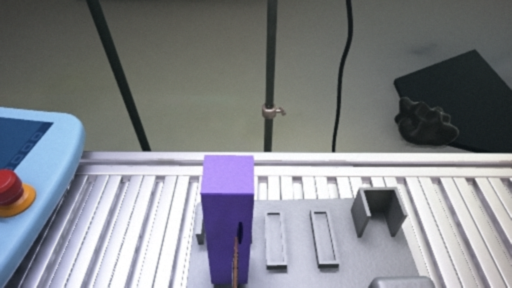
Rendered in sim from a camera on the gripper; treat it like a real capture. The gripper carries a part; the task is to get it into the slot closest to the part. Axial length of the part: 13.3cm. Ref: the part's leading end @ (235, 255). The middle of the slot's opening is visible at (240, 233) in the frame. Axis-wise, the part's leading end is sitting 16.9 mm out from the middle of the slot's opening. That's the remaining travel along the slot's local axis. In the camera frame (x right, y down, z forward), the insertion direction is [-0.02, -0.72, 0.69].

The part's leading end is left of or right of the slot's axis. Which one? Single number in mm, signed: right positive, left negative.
-2.5
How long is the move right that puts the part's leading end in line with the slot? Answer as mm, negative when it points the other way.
2.5
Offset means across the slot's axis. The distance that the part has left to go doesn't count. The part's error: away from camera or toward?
Toward the camera.
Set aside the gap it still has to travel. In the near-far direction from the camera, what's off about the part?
It's too near the camera.
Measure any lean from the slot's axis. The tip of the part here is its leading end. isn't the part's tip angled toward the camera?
no
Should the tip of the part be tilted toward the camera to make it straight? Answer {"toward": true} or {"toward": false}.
{"toward": true}
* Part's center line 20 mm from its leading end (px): (235, 280)
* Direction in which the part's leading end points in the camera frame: [-0.04, -0.43, 0.90]
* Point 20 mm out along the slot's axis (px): (239, 261)
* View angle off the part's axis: 44.1 degrees
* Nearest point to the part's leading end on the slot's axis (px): (239, 257)
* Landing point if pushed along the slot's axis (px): (236, 231)
